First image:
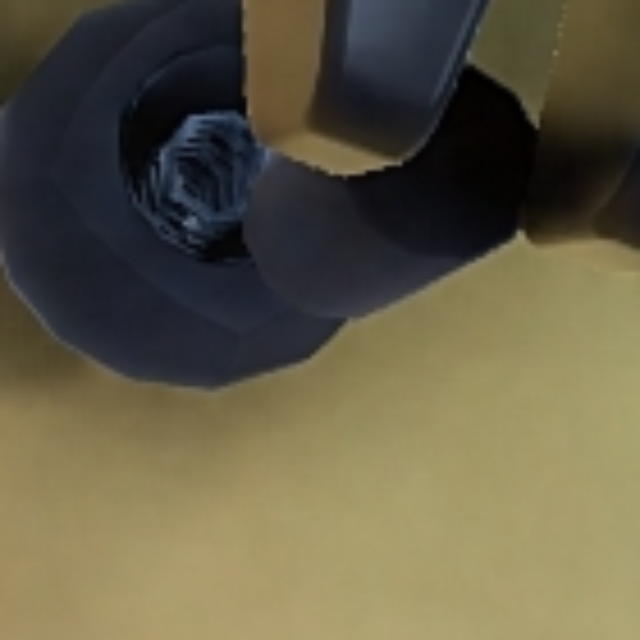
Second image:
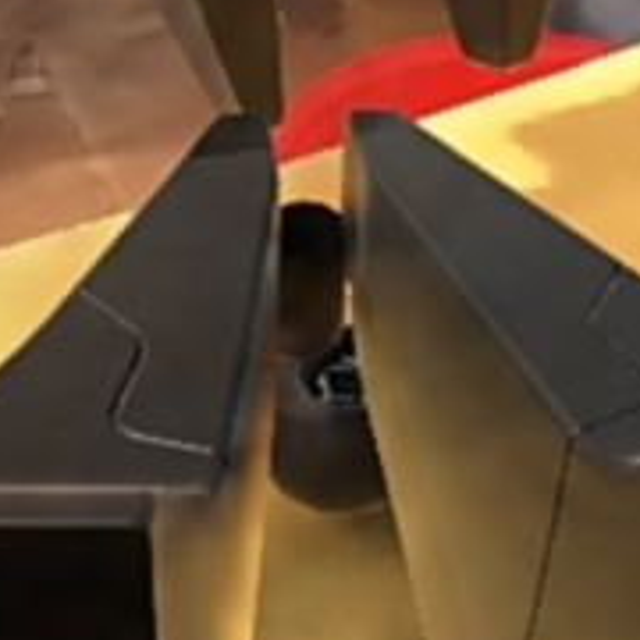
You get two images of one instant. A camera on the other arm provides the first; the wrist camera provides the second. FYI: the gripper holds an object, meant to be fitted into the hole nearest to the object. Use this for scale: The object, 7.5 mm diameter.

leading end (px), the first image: [332, 229]
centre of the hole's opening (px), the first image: [234, 152]
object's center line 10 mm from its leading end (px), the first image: [418, 172]
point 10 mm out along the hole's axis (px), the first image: [305, 98]
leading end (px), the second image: [300, 329]
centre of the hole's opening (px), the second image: [348, 366]
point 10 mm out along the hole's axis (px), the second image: [355, 287]
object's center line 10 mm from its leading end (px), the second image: [304, 250]
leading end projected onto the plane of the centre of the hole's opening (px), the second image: [299, 349]
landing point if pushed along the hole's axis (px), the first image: [313, 240]
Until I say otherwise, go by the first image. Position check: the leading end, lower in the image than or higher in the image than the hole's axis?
lower
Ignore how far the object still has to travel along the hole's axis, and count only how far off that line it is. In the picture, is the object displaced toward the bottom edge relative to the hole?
Yes
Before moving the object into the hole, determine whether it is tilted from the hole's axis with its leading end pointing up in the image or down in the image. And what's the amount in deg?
down, 1.9 degrees
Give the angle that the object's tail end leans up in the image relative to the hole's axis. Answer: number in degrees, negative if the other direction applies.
+1.9
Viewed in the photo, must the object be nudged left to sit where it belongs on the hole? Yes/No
Yes
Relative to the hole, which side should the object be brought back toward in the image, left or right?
Left
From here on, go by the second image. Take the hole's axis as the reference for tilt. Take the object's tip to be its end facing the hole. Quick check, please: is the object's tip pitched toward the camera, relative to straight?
No
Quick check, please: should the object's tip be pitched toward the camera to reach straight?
Yes
